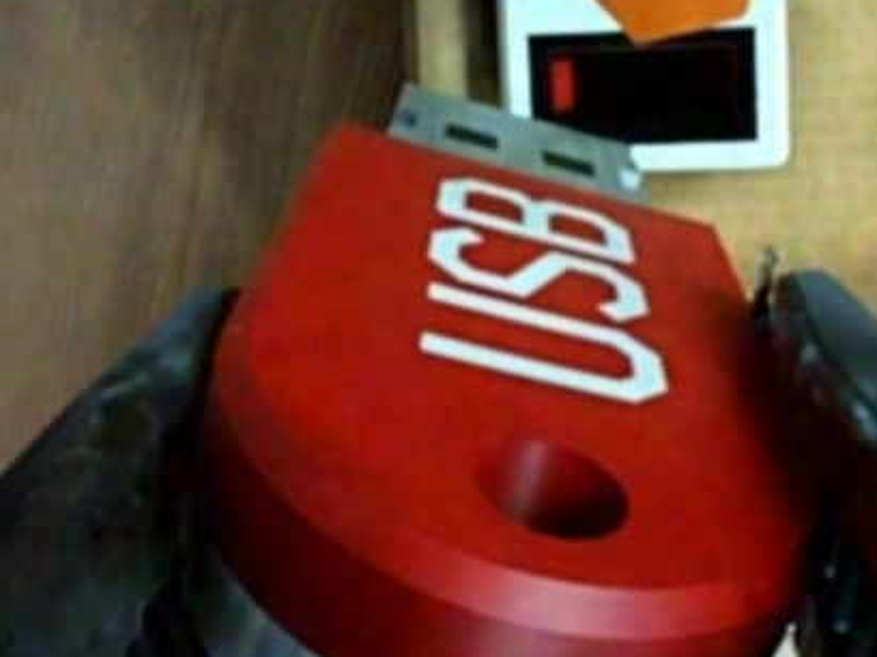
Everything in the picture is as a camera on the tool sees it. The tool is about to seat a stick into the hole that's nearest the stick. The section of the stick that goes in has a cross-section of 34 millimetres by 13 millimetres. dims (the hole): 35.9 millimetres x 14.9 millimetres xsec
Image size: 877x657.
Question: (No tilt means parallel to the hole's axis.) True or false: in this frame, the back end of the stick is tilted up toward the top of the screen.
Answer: False
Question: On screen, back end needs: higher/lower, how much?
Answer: Higher, 7°
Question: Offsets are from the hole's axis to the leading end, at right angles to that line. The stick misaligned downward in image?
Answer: Yes
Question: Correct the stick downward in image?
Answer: No
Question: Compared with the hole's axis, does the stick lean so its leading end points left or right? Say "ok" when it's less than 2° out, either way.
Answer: Left
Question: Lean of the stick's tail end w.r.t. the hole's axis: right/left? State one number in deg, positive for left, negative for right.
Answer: -8
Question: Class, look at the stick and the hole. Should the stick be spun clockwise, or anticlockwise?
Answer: anticlockwise
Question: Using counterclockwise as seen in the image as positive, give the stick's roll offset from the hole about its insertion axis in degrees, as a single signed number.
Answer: -20
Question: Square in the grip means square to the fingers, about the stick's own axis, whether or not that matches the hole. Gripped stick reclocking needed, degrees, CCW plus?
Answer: +18°
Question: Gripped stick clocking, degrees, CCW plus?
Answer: -18°
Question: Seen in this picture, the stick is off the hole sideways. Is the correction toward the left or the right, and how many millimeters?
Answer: Toward the right, 18 mm
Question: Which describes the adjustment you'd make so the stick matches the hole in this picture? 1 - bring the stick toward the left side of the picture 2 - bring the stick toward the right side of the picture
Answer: 2
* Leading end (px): (506, 152)
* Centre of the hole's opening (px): (643, 88)
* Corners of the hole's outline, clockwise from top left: (537, 43), (746, 36), (748, 132), (541, 138)
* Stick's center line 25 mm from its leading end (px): (505, 215)
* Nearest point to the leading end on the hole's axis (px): (632, 132)
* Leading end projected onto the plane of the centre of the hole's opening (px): (545, 103)
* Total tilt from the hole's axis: 11°
